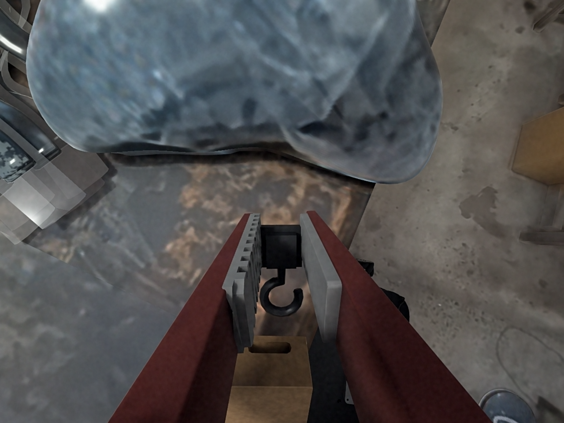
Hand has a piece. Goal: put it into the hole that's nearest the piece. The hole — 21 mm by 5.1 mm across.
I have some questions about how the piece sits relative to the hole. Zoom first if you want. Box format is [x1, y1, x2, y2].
[200, 213, 410, 423]
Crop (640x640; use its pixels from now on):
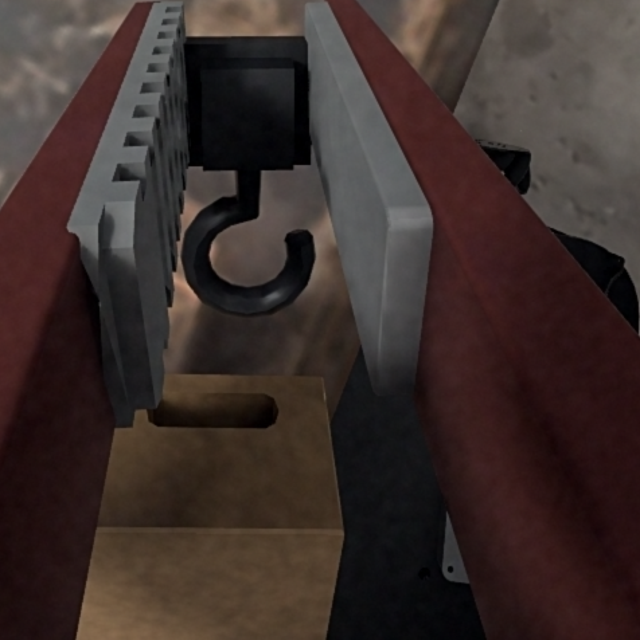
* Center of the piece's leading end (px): [248, 314]
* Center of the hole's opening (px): [212, 409]
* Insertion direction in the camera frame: [-0.04, 0.94, 0.34]
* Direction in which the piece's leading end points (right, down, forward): [0.00, 0.99, 0.17]
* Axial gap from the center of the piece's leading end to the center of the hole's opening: 0.0173 m
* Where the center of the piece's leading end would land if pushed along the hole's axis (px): [244, 390]
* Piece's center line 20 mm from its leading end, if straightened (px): [253, 211]
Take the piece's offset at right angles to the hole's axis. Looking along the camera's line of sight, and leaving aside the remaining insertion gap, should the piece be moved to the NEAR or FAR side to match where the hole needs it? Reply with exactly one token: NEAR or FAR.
NEAR
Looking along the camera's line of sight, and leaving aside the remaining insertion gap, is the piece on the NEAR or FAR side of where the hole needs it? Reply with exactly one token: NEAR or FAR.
FAR
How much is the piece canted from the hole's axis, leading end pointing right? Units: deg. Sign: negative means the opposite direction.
2
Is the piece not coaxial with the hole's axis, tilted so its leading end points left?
No
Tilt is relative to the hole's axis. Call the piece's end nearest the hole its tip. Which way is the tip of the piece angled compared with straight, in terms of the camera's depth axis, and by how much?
Toward the camera, 10°
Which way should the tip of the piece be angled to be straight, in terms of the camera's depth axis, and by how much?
Away from the camera, 10°
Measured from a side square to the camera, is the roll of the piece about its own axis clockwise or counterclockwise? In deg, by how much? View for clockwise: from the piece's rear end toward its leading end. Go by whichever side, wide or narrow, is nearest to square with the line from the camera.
1 degree counterclockwise
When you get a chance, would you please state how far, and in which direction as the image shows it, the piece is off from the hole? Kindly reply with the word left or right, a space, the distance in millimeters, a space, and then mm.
right 5.0 mm
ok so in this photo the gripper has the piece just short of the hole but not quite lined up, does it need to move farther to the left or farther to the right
farther to the left
